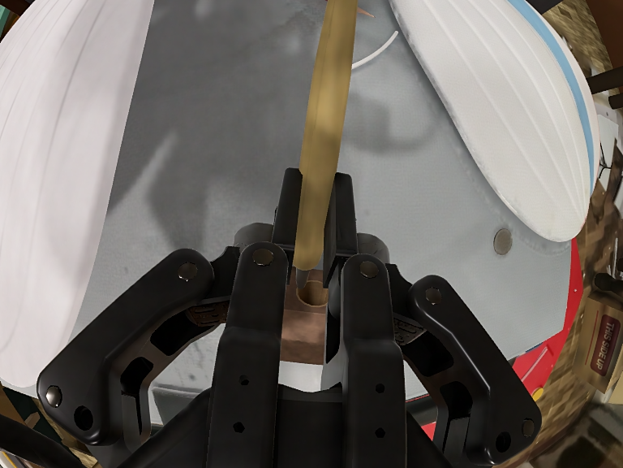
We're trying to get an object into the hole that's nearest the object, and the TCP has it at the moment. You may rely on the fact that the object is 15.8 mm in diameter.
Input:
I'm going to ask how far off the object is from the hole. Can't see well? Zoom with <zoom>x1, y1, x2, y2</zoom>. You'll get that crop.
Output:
<zoom>220, 170, 370, 320</zoom>
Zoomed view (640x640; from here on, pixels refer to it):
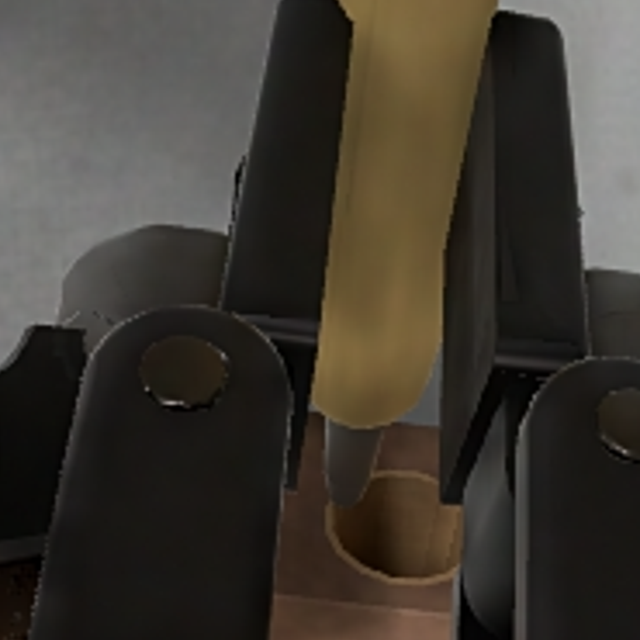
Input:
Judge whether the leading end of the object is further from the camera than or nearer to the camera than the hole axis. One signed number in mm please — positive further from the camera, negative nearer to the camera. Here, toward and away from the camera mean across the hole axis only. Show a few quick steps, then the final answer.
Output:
Leading end at (344, 497), hole at (404, 525)
Gap along the axis ≈ 1.2 mm
Pushed straight in, it lands at (343, 504)
Its miss has a component of 10.7 px further from the camera
Scale that way ≈ 5.91 px/mm
Offset = 10.7 / 5.91 = 1.8 mm
Answer: 1.8
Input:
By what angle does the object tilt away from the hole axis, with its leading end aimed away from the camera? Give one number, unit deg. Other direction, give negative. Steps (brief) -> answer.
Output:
If it were straight, the object would be seen about 46° from end-on
It's seen about 41° from end-on
Its back end leans 46 - 41 = 5° nearer to the camera, so its leading end points further from the camera
Answer: 5
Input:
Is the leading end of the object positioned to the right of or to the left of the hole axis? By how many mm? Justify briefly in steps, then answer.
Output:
Leading end at (344, 497), hole at (404, 525)
Gap along the axis ≈ 1.2 mm
Pushed straight in, it lands at (343, 504)
Its miss has a component of 63.5 px to the left
Scale that way ≈ 8.4 px/mm
Offset = 63.5 / 8.4 = 7.6 mm
Answer: 7.6 mm left
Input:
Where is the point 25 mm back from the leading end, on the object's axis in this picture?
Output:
(366, 342)
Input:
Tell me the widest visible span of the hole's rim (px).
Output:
145
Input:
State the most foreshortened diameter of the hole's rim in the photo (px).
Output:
102
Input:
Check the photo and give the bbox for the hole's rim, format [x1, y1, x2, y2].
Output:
[333, 475, 475, 578]
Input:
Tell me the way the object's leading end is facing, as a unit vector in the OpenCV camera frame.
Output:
[-0.12, 0.78, 0.62]
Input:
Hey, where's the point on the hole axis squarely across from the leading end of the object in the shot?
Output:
(405, 518)
